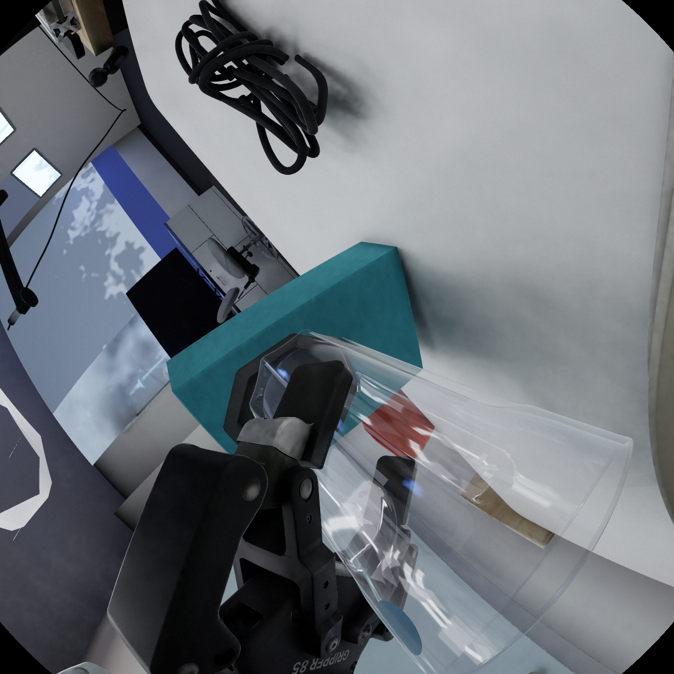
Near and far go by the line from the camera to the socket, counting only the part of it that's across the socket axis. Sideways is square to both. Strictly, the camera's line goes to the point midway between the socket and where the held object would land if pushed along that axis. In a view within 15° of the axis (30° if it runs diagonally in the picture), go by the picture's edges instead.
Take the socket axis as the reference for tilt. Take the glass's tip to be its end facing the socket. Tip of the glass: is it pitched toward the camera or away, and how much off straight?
Away, 2°
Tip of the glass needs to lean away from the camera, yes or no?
No
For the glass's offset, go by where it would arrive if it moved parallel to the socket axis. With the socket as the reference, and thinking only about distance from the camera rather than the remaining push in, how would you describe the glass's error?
Closer to the camera than the target
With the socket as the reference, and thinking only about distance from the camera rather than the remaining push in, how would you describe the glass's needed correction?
Further from the camera
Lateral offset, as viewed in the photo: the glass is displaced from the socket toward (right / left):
Right
